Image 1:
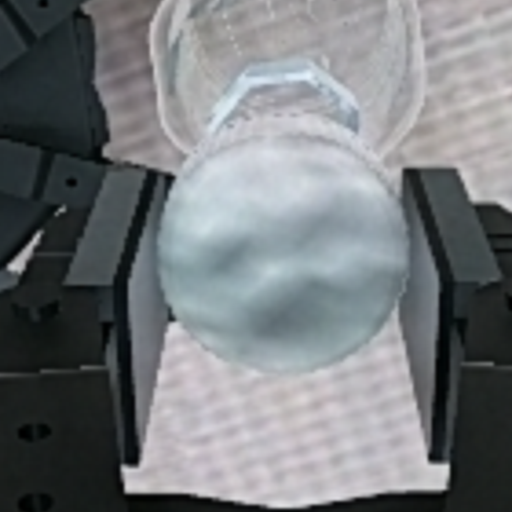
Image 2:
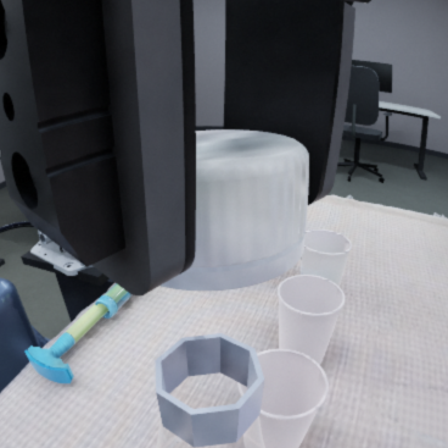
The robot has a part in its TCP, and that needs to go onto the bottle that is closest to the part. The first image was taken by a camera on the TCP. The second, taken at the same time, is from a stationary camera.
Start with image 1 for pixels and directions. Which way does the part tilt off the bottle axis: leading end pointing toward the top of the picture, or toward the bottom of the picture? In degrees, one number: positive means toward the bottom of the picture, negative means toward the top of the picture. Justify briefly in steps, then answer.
Leading end at (282, 223)
10 mm back along its center line: (283, 244)
If it were straight, that would be at (282, 245)
The difference has a component of 1.5 px toward the top of the picture
At about 7.5 px/mm, that's 1.5 / 7.5 = 0.2 mm
Its tail end leans asin(0.2 / 10) = 1° that way, so its leading end points toward the bottom of the picture
=> +1
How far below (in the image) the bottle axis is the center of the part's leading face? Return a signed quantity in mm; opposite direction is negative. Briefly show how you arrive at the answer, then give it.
Leading end at (282, 223), bottle at (285, 148)
Gap along the axis ≈ 33.2 mm
Pushed straight on, it lands at (285, 165)
Its miss has a component of 16.7 px toward the bottom of the picture
Scale that way ≈ 6.06 px/mm
Offset = 16.7 / 6.06 = 2.8 mm
=> +2.8
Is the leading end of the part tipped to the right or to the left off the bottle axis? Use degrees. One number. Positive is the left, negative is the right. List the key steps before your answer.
Leading end at (282, 223)
10 mm back along its center line: (283, 244)
If it were straight, that would be at (282, 245)
The difference has a component of 1.1 px to the right
At about 7.86 px/mm, that's 1.1 / 7.86 = 0.1 mm
Its tail end leans asin(0.1 / 10) = 1° that way, so its leading end points to the left
=> +1
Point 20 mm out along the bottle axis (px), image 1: (284, 179)
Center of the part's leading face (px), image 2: (211, 241)
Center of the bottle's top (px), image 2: (207, 369)
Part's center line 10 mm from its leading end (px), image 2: (207, 185)
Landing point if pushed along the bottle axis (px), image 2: (216, 375)
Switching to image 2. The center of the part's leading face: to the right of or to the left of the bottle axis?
Right
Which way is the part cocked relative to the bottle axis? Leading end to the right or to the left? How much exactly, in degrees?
0 deg
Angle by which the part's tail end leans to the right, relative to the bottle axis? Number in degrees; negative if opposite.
0
